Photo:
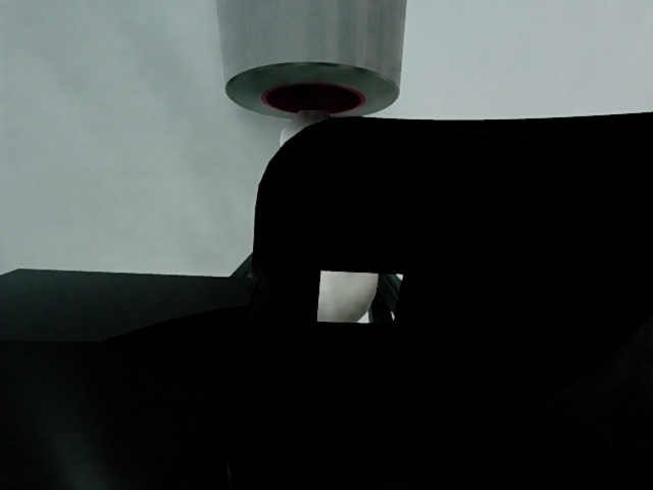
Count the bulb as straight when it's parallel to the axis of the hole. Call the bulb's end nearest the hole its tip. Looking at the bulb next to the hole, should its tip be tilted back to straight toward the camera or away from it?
Its tip should be tilted back away from the camera.

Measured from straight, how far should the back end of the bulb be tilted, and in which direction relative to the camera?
14°, toward the camera

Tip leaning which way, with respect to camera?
Toward the camera.

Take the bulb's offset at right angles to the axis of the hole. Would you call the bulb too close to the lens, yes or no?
Yes

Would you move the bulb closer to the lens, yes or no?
No
